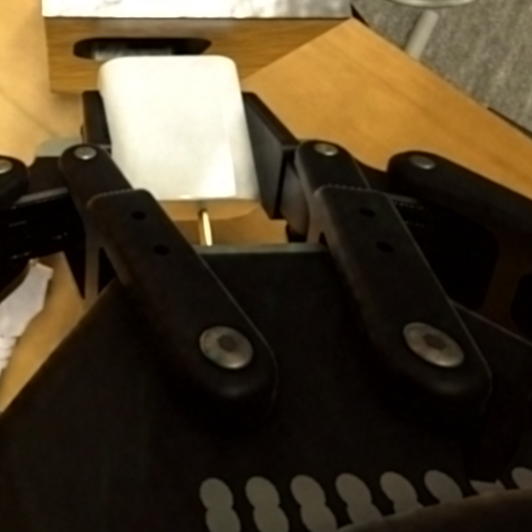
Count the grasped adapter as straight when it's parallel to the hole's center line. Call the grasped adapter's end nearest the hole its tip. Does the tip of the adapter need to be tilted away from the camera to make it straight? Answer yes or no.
no
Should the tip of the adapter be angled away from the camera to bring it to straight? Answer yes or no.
no
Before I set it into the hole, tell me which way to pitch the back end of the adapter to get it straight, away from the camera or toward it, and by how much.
Away from the camera by 14°
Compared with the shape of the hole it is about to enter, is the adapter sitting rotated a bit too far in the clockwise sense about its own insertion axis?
No
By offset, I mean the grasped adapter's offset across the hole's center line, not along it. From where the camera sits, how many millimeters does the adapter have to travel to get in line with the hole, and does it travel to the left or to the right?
7.3 mm, to the left
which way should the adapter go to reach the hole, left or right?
left
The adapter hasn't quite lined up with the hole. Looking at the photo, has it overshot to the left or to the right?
It has overshot to the right.
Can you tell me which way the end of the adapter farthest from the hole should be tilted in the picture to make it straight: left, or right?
Left
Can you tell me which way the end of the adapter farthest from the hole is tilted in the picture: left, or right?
Right
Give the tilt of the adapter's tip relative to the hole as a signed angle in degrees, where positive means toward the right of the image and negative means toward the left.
-3°
